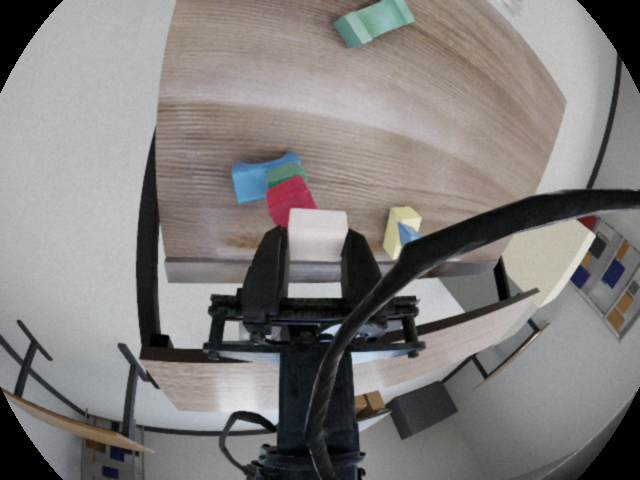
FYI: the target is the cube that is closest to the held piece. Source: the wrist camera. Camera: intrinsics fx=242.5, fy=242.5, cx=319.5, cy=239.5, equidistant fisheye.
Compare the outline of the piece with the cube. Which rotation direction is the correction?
Counterclockwise
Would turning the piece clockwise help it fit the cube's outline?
No.
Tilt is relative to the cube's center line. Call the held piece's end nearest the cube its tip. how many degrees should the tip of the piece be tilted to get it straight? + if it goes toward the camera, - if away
-13°
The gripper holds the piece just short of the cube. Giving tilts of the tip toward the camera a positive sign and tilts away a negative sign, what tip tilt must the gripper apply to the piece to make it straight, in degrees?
-13°
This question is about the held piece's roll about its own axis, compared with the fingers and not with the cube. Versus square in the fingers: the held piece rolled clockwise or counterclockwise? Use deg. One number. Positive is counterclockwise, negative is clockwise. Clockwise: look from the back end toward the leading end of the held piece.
-1
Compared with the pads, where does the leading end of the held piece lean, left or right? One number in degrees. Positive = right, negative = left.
1
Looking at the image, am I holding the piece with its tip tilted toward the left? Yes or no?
No
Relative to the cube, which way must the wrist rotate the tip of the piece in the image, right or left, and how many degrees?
Left, 19 degrees
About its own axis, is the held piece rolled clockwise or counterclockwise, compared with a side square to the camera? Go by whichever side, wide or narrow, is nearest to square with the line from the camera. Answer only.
clockwise
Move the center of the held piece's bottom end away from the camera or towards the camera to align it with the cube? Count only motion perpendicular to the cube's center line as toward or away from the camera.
away
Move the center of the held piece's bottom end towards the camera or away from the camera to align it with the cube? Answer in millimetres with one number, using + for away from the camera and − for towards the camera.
2.0
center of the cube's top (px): (296,217)
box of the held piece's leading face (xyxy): [289, 207, 346, 242]
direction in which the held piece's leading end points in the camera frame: [0.00, -0.80, 0.60]
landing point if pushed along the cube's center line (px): (308,209)
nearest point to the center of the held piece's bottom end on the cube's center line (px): (302,234)
